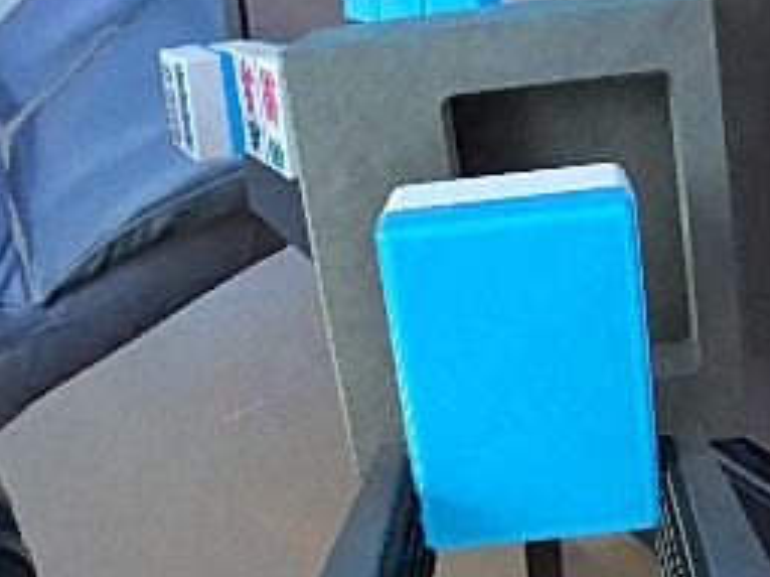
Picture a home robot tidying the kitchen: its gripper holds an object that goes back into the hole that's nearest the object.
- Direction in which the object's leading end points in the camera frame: [0.03, -0.29, 0.96]
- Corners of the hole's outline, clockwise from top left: (438,96), (673,68), (701,372), (483,396)

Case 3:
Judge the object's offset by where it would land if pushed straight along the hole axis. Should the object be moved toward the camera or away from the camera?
toward the camera

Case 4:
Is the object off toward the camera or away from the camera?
away from the camera

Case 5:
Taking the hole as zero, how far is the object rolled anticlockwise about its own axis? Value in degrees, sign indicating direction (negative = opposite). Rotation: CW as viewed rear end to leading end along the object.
-0.8
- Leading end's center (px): (524,329)
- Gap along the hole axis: 10 mm

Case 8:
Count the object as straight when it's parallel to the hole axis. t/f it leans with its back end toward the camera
true
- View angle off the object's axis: 18.7 deg
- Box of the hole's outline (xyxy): [438, 68, 701, 396]
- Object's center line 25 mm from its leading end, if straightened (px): (520,392)
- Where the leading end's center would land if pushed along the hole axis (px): (525,308)
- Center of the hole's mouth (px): (575,238)
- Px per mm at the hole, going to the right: 6.1
